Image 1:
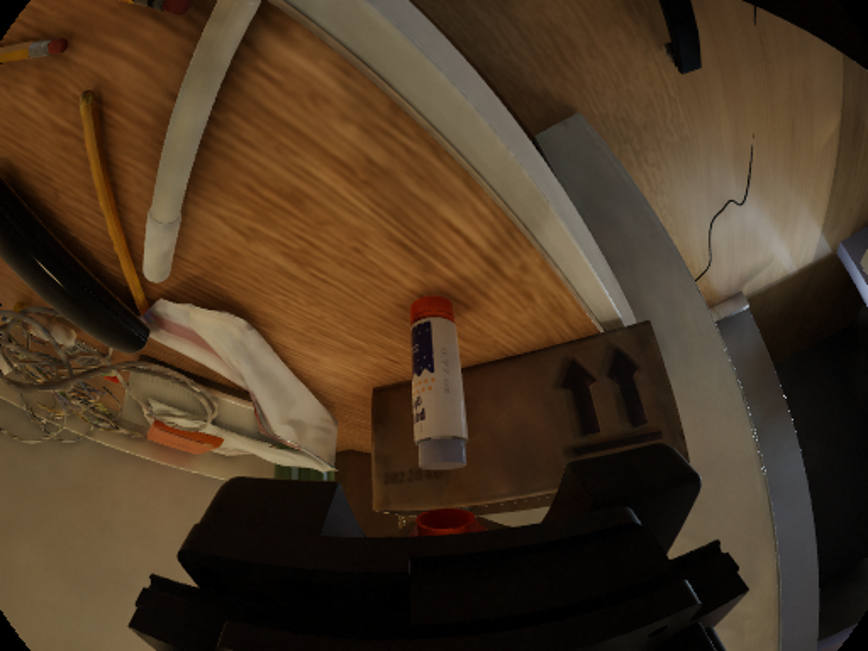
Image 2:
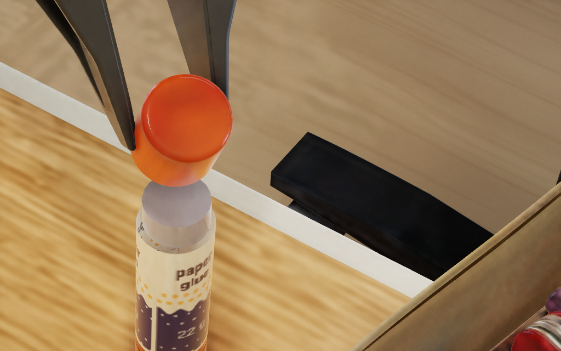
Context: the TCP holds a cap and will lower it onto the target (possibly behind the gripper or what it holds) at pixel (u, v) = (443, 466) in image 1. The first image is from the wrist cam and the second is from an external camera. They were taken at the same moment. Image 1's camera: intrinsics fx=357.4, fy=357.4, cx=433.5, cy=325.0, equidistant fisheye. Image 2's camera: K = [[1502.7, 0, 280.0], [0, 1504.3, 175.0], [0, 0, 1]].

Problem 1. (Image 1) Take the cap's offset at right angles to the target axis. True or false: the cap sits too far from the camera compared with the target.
False
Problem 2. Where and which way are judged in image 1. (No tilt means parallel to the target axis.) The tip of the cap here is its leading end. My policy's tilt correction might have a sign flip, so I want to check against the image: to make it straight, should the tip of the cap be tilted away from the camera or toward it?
The tip should be tilted away from the camera.
